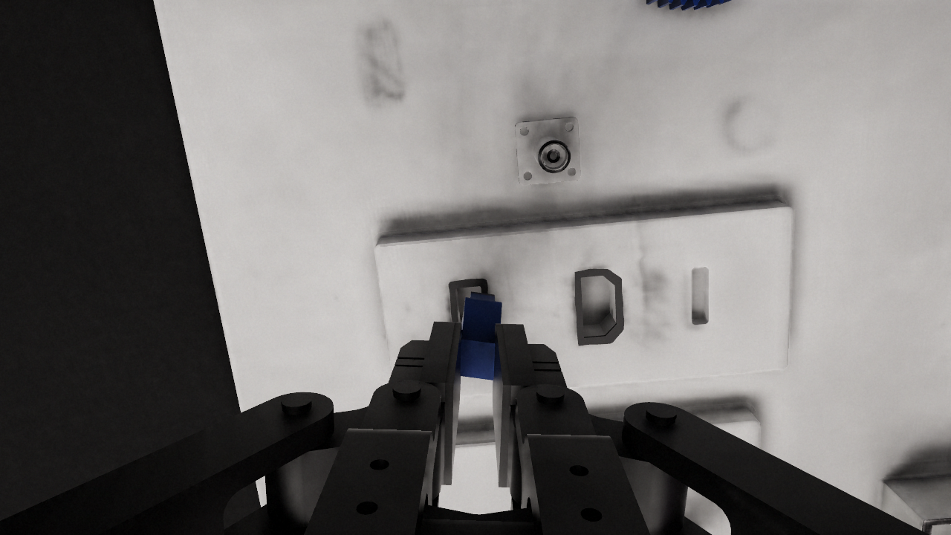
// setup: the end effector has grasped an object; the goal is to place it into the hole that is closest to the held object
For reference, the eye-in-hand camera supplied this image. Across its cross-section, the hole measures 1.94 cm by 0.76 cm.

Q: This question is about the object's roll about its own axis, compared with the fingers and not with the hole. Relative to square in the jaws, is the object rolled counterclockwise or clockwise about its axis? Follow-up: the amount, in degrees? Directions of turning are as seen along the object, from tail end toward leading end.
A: 6.3 degrees clockwise

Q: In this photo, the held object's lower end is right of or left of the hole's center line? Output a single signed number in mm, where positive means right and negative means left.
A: 2.1

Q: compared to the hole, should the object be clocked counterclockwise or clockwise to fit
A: counterclockwise

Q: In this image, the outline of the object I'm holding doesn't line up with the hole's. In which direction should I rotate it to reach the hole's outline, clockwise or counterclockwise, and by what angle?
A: Counterclockwise, 13.4°.
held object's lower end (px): x=478, y=323
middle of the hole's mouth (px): x=471, y=318
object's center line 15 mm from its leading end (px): x=478, y=343
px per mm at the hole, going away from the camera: 3.3
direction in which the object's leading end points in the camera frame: [0.01, -0.26, 0.97]
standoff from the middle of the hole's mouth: 3.8 mm
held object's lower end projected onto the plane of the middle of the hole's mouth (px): x=478, y=319
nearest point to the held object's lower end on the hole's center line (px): x=470, y=323
